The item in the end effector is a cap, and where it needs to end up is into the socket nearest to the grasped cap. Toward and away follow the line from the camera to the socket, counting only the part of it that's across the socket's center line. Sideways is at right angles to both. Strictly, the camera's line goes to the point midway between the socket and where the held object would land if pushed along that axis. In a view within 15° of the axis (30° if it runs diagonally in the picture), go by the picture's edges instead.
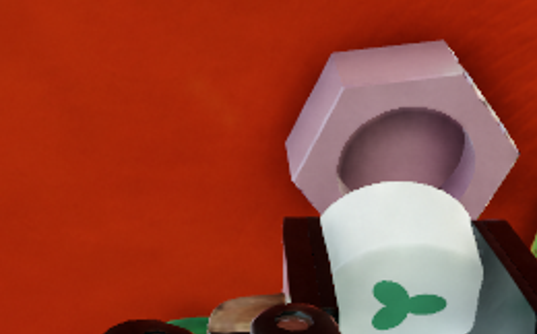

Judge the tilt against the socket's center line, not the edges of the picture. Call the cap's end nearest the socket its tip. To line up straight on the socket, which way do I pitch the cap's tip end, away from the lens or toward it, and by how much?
Away from the lens, 7.6°
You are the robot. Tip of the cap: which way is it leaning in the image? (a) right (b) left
a
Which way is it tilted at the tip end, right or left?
right
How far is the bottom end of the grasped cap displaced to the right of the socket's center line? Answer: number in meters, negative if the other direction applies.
-0.0079
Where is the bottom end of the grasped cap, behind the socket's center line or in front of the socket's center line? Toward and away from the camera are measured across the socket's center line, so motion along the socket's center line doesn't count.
In front
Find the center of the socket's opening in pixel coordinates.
[406, 168]
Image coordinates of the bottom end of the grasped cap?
[390, 239]
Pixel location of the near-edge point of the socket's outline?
[386, 111]
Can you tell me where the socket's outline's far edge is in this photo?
[424, 221]
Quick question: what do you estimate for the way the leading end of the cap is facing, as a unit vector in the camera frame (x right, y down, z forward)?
[0.01, -0.60, 0.80]
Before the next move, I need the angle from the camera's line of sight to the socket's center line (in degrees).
33.4°
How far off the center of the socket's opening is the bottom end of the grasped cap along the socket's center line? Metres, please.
0.0395 m
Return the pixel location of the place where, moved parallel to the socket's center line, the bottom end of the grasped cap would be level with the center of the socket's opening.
[358, 138]
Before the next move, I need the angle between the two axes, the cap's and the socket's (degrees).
9.1°
